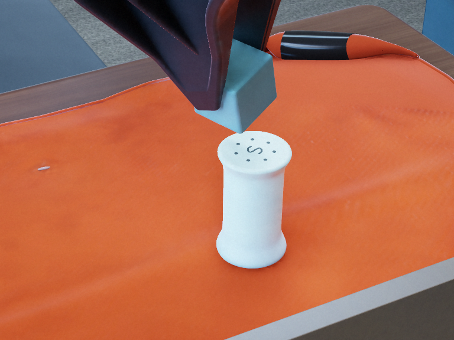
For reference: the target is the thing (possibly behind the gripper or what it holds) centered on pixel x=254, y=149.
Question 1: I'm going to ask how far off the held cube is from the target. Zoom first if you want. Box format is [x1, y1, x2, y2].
[160, 20, 340, 200]
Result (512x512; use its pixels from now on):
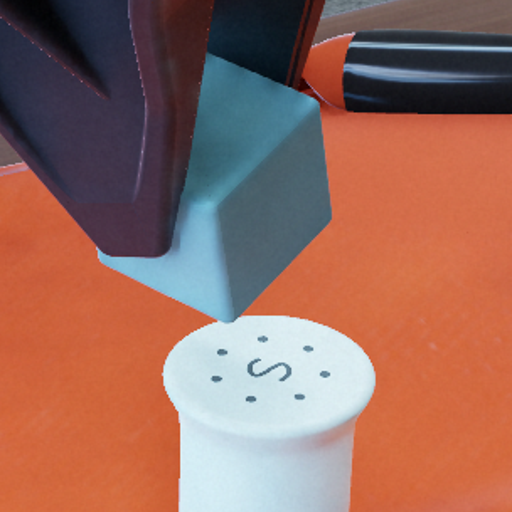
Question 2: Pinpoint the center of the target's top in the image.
[269, 369]
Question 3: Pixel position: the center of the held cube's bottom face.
[216, 242]
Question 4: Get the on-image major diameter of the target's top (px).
212 px
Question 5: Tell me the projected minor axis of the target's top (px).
118 px
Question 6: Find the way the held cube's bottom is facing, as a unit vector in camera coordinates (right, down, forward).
[0.12, 0.65, 0.75]
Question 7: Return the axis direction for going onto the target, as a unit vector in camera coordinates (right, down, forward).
[-0.01, 0.82, 0.58]
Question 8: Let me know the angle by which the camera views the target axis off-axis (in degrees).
55.9 degrees
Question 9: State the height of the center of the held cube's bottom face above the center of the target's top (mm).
18 mm
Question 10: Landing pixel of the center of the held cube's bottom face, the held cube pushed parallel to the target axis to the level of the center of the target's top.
[214, 350]
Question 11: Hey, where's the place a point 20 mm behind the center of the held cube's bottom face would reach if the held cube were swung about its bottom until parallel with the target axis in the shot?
[219, 114]
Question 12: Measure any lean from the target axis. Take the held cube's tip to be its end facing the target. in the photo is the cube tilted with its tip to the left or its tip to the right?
right
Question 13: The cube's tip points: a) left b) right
b
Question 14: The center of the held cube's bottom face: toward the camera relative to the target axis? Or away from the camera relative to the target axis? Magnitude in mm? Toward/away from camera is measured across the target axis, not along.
Away, 4 mm
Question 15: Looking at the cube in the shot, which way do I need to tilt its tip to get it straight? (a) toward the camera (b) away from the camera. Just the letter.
a
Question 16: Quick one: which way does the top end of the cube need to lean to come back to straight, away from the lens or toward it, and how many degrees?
Away from the lens, 14.0°
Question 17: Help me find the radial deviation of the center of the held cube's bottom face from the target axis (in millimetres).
9 mm
